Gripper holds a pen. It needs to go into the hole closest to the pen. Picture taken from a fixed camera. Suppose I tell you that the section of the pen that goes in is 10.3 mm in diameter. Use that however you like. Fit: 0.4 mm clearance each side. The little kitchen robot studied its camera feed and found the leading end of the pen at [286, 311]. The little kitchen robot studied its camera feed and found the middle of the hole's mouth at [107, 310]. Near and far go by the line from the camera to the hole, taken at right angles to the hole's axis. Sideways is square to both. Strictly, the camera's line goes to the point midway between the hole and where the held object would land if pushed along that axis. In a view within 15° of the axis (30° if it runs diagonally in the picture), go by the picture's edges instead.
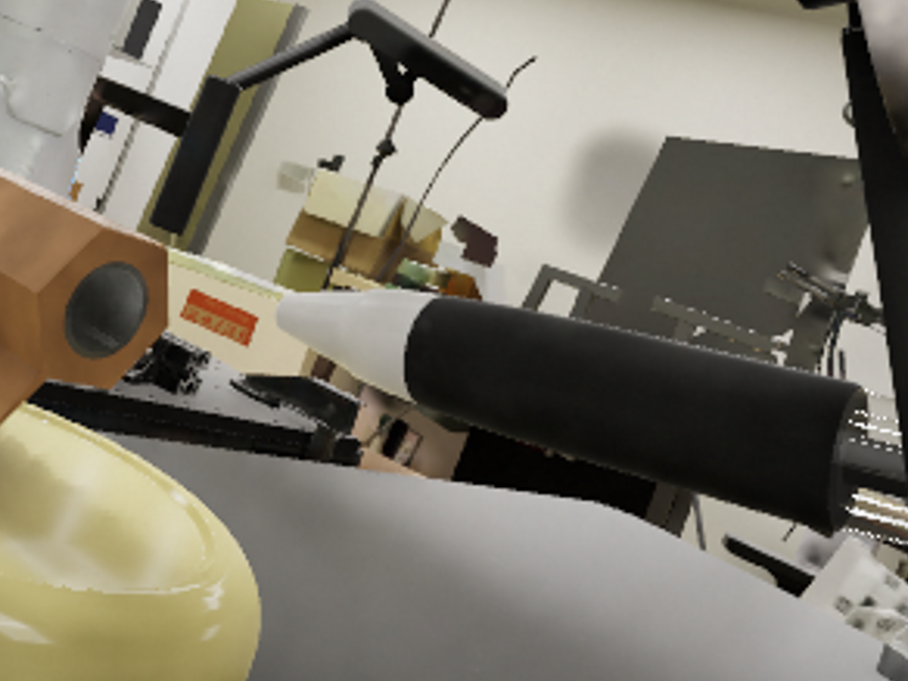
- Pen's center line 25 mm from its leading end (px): [496, 366]
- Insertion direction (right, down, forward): [-0.68, -0.24, 0.69]
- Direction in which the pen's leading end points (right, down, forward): [-0.73, -0.09, 0.68]
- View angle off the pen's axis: 51 deg
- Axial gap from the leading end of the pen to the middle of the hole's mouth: 29.6 mm
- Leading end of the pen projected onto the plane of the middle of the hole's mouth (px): [119, 231]
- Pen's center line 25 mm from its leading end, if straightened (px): [484, 407]
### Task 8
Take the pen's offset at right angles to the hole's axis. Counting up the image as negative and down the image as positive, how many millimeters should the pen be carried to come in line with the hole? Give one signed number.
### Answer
+9.4 mm
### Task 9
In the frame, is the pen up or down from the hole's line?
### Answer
It's up from the line in the frame.
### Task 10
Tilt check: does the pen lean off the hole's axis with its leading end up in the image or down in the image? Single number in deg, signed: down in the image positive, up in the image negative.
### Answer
+8
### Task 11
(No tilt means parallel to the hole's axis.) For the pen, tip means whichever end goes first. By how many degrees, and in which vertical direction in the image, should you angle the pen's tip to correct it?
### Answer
8° up
